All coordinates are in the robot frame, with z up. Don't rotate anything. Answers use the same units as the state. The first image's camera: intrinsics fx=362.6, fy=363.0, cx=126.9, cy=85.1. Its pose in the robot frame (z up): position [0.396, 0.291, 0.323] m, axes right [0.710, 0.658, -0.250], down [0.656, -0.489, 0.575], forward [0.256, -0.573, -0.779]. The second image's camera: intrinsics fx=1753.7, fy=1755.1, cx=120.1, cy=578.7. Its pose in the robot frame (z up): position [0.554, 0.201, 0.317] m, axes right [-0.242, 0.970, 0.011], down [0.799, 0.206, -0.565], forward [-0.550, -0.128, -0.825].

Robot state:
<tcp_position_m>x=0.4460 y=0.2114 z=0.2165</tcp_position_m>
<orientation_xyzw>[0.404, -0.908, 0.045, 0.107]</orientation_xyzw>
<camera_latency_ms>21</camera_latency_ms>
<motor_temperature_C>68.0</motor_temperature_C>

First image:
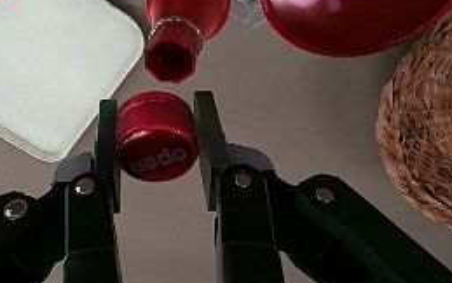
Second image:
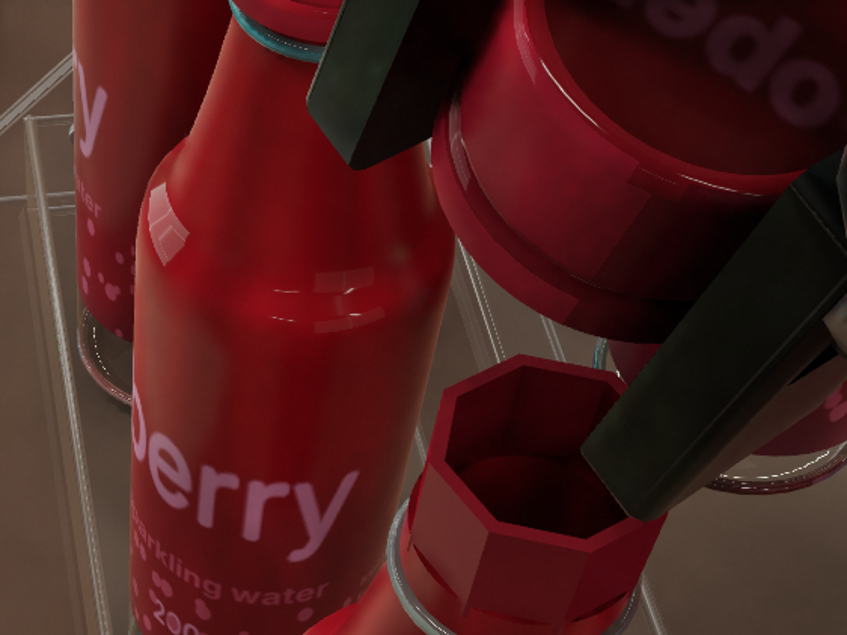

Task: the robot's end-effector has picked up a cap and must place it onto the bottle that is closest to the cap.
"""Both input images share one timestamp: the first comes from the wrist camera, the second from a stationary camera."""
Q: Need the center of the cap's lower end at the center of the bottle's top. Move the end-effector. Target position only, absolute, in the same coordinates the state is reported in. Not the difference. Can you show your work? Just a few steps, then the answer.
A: Now at x=0.4460 y=0.2114 z=0.2165
Move by x=-0.0031 y=0.0027 z=-0.0361
x: 0.4460 - 0.0031 = 0.4429
y: 0.2114 + 0.0027 = 0.2141
z: 0.2165 - 0.0361 = 0.1804
So: x=0.4429 y=0.2141 z=0.1804

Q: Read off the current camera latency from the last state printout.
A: 21 ms
